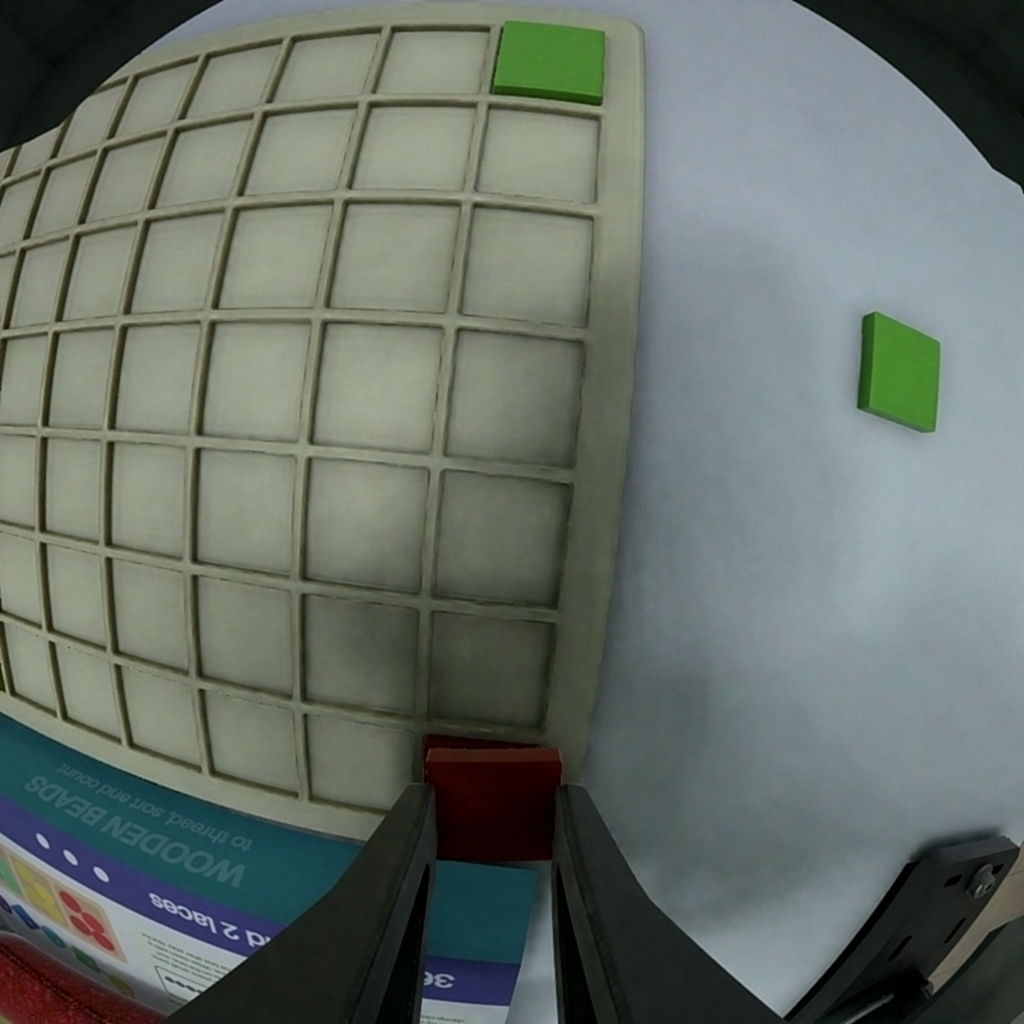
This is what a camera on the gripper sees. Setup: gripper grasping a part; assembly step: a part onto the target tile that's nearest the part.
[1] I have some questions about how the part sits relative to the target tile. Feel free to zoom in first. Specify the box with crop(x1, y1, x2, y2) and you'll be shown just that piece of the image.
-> crop(340, 610, 650, 920)
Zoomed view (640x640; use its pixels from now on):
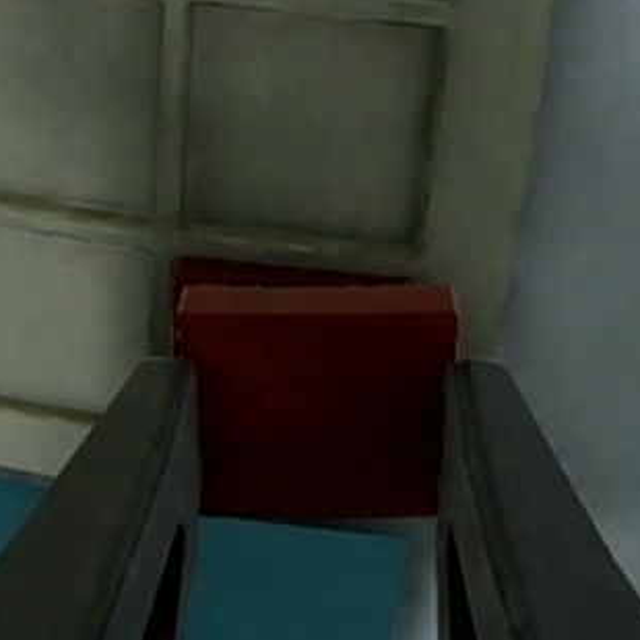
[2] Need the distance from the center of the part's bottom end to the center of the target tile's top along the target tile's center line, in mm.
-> 11.8 mm
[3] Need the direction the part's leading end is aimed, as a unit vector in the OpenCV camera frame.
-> [-0.02, -0.06, 1.00]
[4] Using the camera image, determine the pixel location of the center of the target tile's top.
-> (285, 378)
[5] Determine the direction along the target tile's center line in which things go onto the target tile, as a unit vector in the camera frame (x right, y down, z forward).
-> [-0.01, -0.09, 1.00]
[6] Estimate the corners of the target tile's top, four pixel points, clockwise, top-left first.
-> (171, 272), (413, 291), (390, 469), (169, 452)
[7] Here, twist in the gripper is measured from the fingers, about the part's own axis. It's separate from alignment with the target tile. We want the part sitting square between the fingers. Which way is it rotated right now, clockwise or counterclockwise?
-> Right now it's rotated counterclockwise, by 2°.
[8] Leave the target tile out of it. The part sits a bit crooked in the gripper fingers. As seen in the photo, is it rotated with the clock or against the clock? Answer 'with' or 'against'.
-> against
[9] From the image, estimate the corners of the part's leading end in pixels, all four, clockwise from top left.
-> (183, 283), (453, 282), (446, 484), (200, 485)
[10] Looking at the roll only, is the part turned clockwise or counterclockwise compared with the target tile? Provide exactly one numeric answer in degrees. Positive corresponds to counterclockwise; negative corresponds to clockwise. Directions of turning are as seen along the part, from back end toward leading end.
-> +5
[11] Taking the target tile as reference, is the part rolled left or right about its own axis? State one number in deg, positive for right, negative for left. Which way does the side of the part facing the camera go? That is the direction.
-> -5
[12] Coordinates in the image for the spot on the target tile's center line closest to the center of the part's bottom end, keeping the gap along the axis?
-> (280, 444)
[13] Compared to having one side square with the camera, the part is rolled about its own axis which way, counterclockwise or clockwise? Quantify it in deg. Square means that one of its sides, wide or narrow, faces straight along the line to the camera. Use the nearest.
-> Counterclockwise, 2°
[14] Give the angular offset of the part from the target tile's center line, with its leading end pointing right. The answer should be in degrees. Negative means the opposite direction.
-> 0
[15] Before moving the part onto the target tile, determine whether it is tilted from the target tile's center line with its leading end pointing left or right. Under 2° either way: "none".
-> none
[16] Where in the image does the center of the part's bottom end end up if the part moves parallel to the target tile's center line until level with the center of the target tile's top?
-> (322, 329)
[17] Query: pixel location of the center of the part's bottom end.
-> (320, 393)
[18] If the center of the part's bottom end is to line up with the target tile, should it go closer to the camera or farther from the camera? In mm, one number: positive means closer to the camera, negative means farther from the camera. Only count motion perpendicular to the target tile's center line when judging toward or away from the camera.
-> -7.0
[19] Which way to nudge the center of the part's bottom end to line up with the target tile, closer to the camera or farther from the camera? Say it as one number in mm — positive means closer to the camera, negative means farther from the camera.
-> -7.0
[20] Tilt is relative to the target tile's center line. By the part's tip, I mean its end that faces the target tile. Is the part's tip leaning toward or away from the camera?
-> It's leaning away from the camera.
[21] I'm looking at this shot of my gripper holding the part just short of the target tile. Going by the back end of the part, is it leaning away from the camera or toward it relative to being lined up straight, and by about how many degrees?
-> Toward the camera, 2°
